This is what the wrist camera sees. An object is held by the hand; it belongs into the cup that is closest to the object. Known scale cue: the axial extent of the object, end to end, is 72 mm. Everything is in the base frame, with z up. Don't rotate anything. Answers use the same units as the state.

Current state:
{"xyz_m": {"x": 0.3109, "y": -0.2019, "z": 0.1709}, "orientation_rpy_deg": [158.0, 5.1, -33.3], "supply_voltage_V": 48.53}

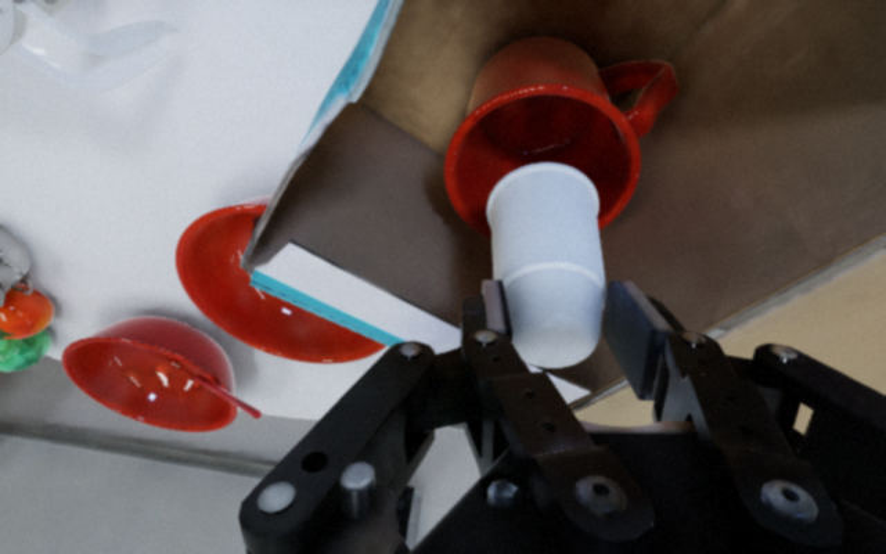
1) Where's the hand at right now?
{"x": 0.3109, "y": -0.2019, "z": 0.1709}

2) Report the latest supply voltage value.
48.53 V
